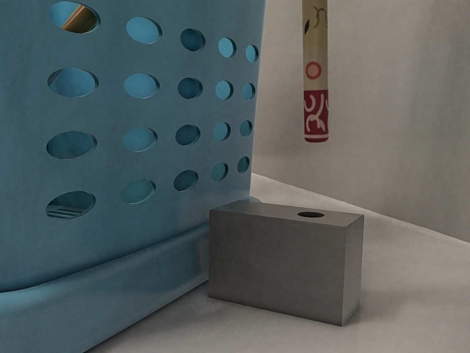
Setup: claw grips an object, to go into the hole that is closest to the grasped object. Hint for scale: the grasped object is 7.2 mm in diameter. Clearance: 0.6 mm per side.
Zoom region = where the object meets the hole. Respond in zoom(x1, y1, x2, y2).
zoom(220, 50, 420, 250)
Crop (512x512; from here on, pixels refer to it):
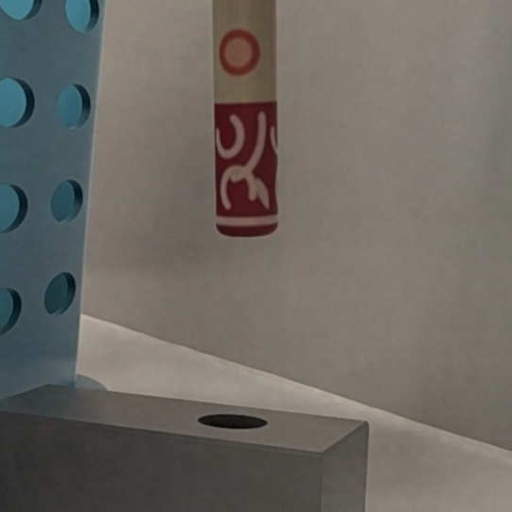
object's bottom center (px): [247, 235]
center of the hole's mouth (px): [232, 421]
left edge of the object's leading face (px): [216, 235]
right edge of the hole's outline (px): [268, 423]
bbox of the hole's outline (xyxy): [197, 414, 267, 429]
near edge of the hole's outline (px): [232, 429]
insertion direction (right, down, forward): [-0.02, 0.99, 0.14]
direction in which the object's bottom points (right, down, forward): [0.04, 0.98, 0.18]
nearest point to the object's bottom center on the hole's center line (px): [239, 233]
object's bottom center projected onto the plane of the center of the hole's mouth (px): [240, 424]
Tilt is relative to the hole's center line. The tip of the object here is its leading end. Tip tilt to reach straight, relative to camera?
3° toward the camera.
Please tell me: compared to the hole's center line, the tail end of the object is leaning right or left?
left
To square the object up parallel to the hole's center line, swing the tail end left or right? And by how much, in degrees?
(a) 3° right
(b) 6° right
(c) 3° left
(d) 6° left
a
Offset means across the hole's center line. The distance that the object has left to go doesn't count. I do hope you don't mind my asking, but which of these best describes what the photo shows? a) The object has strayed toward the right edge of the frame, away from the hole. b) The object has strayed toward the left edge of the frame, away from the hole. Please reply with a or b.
a
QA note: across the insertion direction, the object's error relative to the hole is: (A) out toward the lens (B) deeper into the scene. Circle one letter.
A
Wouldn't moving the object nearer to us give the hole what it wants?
No
